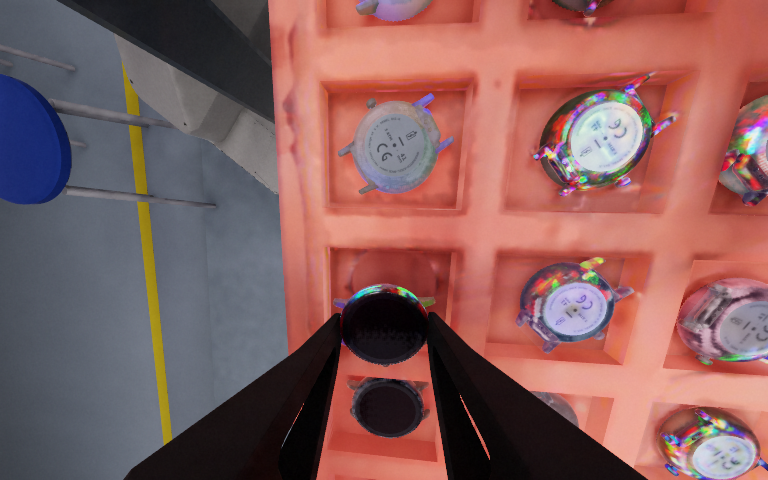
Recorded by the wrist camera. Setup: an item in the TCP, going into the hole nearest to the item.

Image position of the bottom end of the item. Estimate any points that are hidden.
(384, 316)

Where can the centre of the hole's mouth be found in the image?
(386, 301)

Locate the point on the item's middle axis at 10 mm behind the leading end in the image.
(383, 328)

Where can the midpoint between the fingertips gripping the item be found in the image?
(384, 322)

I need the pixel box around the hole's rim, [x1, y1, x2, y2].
[321, 246, 457, 354]

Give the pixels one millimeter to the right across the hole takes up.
1.9

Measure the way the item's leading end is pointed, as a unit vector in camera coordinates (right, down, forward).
[0.03, -0.25, 0.97]

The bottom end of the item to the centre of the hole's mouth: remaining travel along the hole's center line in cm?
0.3 cm

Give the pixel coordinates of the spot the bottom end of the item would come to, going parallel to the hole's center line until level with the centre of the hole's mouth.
(385, 313)

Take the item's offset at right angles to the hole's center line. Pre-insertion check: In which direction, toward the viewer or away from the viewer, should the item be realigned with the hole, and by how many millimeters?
Toward the viewer, 7 mm

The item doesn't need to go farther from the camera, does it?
No, it doesn't.

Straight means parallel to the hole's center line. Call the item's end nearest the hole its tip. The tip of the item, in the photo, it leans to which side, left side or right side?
left

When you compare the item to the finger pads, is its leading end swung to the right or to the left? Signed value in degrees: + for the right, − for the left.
+1

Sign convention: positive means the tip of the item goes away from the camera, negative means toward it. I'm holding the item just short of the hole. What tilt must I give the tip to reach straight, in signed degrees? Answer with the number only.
3
